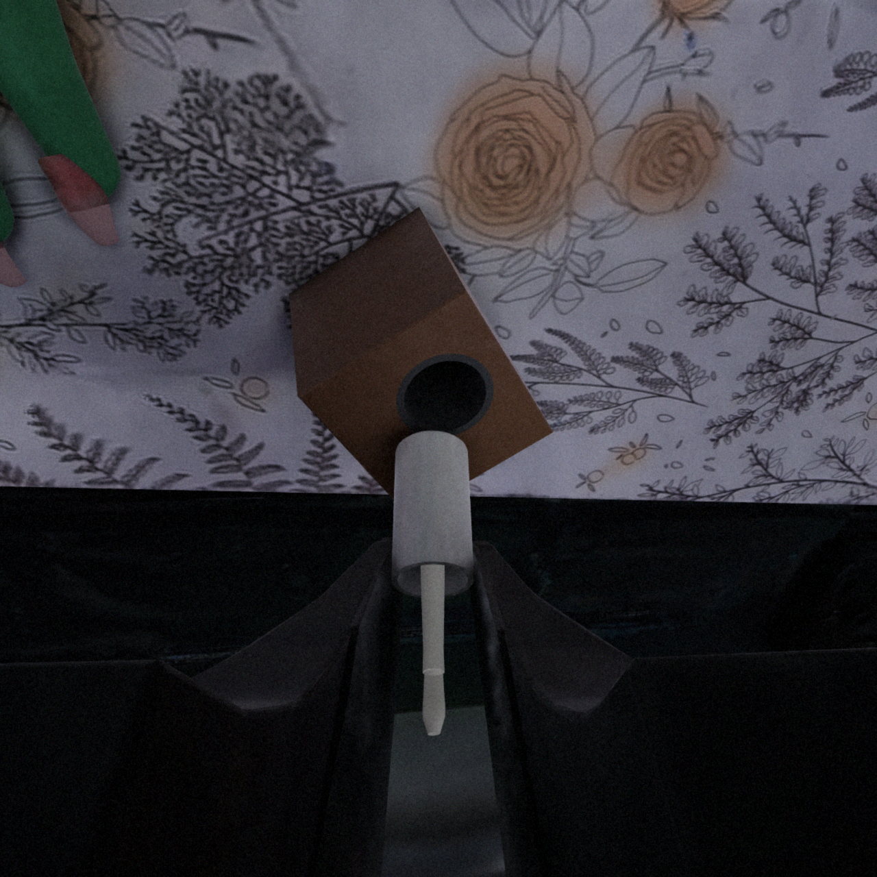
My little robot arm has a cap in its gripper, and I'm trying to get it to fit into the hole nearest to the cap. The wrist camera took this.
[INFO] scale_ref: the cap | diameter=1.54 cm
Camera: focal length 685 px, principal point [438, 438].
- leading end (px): [431, 450]
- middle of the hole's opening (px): [445, 397]
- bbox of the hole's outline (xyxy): [404, 360, 485, 431]
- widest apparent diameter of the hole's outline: 84 px
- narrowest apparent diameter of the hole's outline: 68 px
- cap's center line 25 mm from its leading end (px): [432, 555]
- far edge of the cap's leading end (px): [441, 470]
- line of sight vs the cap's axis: 53°
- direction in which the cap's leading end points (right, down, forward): [-0.01, -0.79, 0.62]
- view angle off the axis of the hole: 36°
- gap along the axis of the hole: 6 mm
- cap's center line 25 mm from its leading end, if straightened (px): [458, 532]
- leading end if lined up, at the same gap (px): [451, 413]
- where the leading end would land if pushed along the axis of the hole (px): [426, 434]
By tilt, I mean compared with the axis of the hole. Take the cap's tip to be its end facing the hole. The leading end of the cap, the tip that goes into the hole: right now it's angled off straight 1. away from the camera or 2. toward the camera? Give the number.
2
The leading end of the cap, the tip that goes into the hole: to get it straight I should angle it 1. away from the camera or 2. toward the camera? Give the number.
1
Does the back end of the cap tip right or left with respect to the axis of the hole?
left
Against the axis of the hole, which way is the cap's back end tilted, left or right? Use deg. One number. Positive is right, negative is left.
-14
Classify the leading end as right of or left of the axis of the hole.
left
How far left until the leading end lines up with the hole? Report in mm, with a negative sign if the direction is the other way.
-7
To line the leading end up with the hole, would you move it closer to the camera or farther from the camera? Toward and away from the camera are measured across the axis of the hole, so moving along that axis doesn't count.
closer
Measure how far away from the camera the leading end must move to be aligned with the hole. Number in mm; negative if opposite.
-8
